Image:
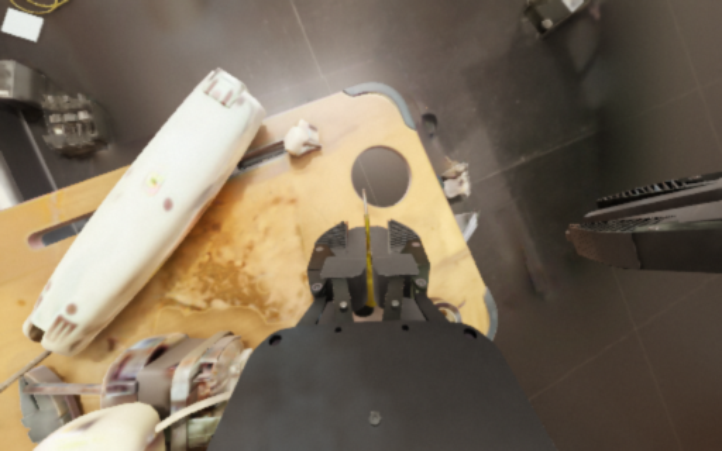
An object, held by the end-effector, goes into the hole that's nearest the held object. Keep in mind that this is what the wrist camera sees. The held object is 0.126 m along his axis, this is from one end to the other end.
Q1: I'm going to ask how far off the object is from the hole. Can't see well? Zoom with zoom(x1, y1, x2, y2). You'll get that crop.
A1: zoom(310, 190, 460, 340)
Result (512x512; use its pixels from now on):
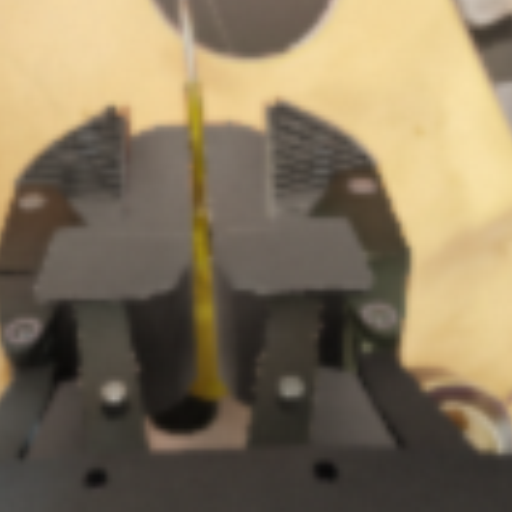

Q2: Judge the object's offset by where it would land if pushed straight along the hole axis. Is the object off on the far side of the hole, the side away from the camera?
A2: Yes

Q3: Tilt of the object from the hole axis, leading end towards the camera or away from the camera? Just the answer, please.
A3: Away

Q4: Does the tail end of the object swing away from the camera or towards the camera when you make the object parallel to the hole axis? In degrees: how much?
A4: 8 degrees away
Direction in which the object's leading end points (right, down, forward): [0.07, 0.91, 0.41]
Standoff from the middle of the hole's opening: 2 mm
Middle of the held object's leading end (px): (211, 380)

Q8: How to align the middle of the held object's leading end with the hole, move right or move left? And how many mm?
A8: 10 mm left

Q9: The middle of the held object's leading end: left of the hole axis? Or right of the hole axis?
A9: Right
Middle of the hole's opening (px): (182, 410)
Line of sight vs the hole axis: 52 degrees
